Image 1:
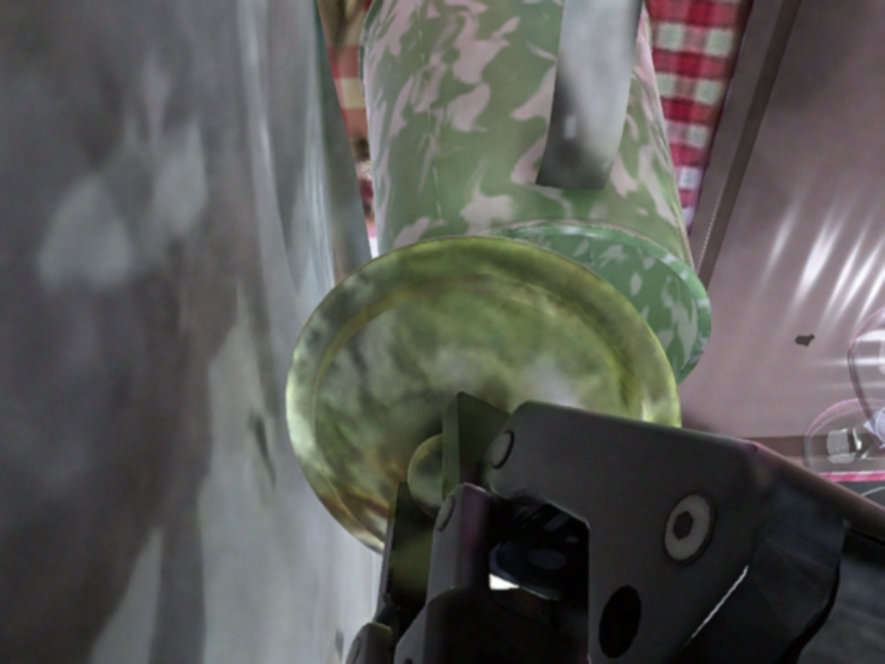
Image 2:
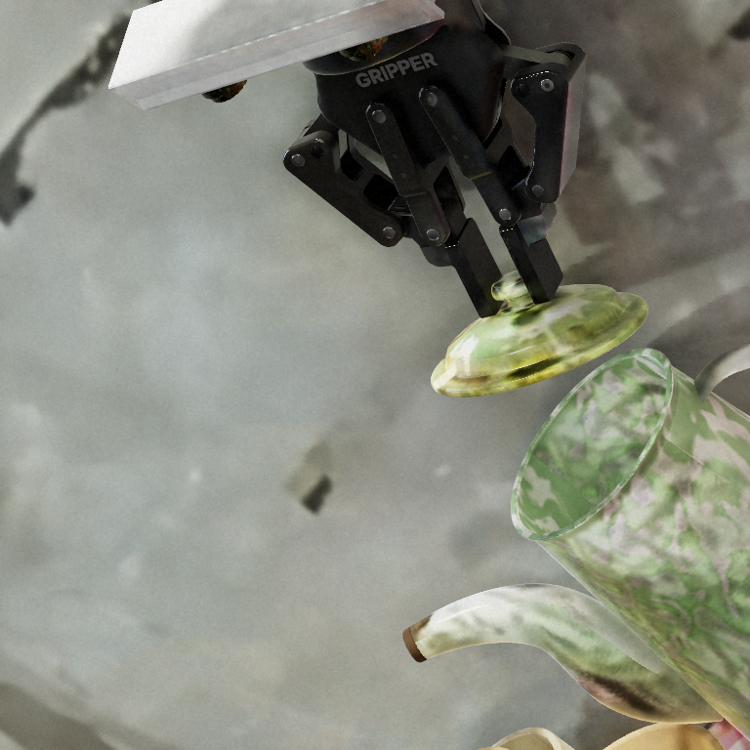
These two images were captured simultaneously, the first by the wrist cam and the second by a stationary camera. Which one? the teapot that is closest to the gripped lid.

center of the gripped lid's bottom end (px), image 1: (476, 421)
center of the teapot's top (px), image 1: (543, 349)
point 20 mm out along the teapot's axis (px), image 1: (550, 403)
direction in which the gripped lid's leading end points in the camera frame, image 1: [0.16, -0.32, 0.93]
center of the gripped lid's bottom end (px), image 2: (540, 348)
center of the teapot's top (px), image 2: (589, 441)
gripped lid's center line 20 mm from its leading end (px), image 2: (524, 304)
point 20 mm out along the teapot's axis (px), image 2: (554, 414)
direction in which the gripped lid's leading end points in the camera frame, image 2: [0.35, 0.90, 0.25]
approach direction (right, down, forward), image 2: [0.74, 0.57, 0.35]
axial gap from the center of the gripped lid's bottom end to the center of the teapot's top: 35 mm
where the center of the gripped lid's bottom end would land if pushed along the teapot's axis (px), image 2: (601, 396)
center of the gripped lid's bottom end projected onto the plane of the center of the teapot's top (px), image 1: (470, 318)
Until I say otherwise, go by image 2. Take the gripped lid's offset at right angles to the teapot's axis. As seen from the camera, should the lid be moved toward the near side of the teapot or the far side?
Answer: near
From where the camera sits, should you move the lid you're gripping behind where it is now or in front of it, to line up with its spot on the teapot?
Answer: In front
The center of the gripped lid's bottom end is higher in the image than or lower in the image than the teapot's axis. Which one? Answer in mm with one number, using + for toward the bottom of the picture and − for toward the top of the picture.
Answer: -18
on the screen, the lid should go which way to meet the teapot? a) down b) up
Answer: a
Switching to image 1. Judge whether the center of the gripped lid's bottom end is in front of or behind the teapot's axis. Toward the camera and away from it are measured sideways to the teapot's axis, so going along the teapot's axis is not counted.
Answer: in front
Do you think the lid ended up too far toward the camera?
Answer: Yes
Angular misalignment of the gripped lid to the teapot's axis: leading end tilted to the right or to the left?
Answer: right
